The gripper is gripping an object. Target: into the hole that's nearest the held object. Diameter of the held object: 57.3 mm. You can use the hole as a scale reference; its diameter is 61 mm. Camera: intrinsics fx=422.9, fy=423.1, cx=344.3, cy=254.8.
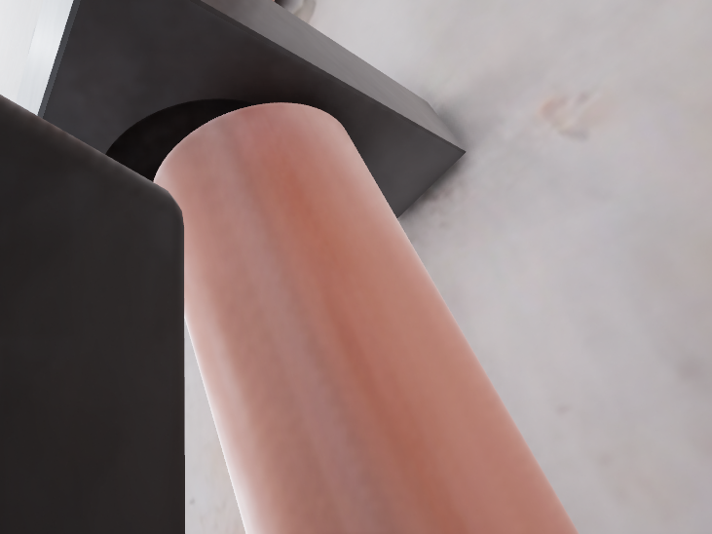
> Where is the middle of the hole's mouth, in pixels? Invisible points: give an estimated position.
(214, 188)

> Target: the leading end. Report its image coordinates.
(259, 183)

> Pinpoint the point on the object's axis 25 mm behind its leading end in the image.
(290, 255)

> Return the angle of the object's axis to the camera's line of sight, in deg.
53

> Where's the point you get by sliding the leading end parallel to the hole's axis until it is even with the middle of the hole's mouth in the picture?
(252, 166)

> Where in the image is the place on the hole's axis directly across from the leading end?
(220, 206)

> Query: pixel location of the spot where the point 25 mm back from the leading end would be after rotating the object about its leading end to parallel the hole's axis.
(286, 252)

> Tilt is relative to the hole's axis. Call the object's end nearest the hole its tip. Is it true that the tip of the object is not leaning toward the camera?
No

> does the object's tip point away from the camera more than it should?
no

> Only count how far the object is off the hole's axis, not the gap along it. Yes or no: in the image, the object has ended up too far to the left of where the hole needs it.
No

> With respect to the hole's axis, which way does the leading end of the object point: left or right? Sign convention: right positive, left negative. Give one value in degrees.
-1

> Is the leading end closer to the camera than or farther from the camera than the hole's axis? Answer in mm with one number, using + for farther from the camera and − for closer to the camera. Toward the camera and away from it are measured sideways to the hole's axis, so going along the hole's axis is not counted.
-4

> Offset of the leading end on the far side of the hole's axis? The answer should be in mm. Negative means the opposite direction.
-4
